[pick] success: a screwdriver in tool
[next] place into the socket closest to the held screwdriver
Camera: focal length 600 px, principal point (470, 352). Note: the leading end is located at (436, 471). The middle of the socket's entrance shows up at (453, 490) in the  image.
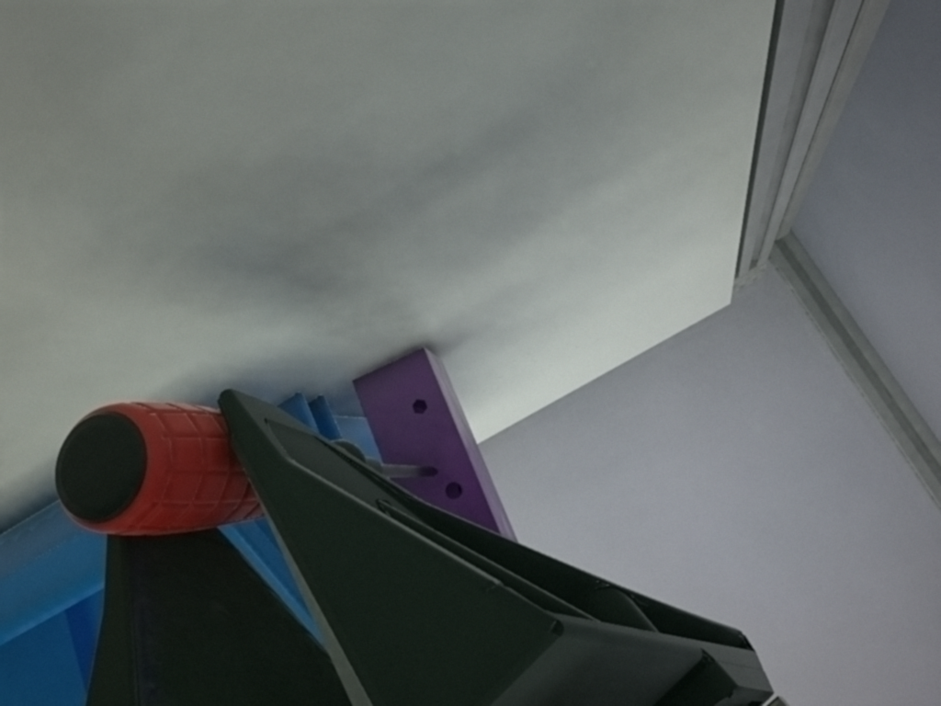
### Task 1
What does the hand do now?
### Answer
Swing the screwdriver's rear end 5° to the right, pivoting on its leading end. Move the screwdriver 6.7 mm to the right and 7.6 mm toward the bottom of the picture. Then guide it straight in.
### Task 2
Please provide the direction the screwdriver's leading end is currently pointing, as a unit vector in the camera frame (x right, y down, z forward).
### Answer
[0.26, 0.19, 0.95]
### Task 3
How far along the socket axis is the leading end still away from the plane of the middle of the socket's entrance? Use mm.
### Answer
Can't tell exactly from nearly end-on: about 0 to 20 mm. A side view would settle it.
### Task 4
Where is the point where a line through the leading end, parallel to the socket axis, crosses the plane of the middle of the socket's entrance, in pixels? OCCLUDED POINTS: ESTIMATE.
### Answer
(437, 471)
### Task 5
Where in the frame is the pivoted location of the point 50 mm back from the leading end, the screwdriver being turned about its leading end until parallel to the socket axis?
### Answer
(401, 474)
